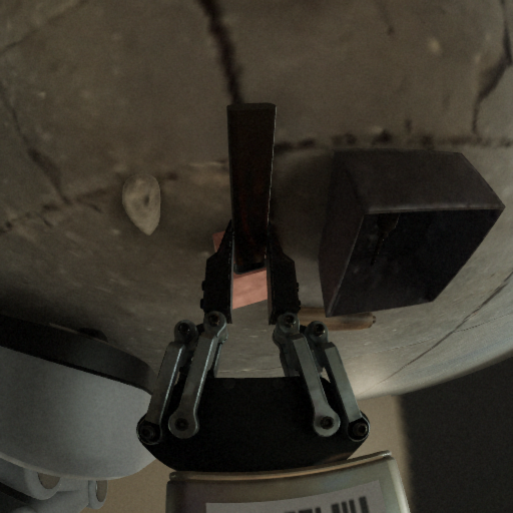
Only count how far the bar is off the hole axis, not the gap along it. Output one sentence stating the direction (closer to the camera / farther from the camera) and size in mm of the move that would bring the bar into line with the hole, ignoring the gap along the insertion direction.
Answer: Move it 4 mm farther from the camera.
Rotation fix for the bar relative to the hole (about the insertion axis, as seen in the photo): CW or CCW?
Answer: CCW
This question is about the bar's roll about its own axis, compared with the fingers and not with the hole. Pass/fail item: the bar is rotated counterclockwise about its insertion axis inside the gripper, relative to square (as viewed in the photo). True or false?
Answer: True
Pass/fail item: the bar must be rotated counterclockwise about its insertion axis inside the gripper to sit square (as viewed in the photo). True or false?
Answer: False
